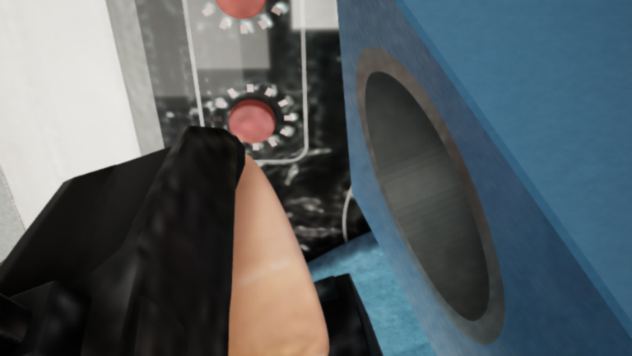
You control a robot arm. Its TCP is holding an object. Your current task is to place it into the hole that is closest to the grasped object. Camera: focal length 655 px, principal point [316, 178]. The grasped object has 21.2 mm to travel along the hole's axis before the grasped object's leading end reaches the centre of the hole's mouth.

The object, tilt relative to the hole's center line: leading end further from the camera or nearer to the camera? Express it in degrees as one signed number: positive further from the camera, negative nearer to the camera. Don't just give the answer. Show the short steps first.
If it were straight, the object would be seen about 87° from end-on
It's seen about 81° from end-on
Its tail end leans 87 - 81 = 6° nearer to the camera, so its leading end points further from the camera
=> 6
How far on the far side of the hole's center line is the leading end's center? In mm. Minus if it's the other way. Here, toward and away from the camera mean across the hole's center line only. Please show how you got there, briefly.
Leading end at [287, 253], hole at [419, 196]
Gap along the axis ≈ 21.2 mm
Pushed straight in, it lands at [401, 206]
Its miss has a component of 20.7 px further from the camera
Scale that way ≈ 1.54 px/mm
Offset = 20.7 / 1.54 = 13.4 mm
=> 13.4
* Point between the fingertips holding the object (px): [241, 225]
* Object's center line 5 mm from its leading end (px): [260, 264]
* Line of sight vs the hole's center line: 75°
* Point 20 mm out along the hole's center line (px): [298, 245]
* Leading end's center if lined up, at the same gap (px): [290, 248]
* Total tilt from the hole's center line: 6°
